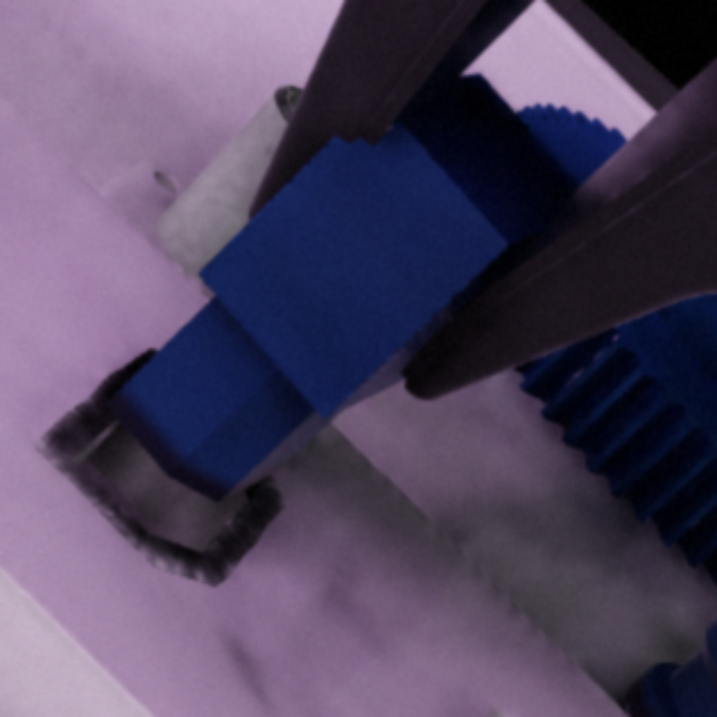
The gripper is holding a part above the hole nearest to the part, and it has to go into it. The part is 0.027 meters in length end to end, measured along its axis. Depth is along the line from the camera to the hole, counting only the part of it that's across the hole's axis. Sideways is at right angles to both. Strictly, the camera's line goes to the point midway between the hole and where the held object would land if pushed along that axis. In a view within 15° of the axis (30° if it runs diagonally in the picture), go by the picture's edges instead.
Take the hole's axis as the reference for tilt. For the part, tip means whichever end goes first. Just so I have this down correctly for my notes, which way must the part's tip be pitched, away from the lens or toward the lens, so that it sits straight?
Away
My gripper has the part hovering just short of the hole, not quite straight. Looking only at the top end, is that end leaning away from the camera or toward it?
Away from the camera.
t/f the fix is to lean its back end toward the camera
true
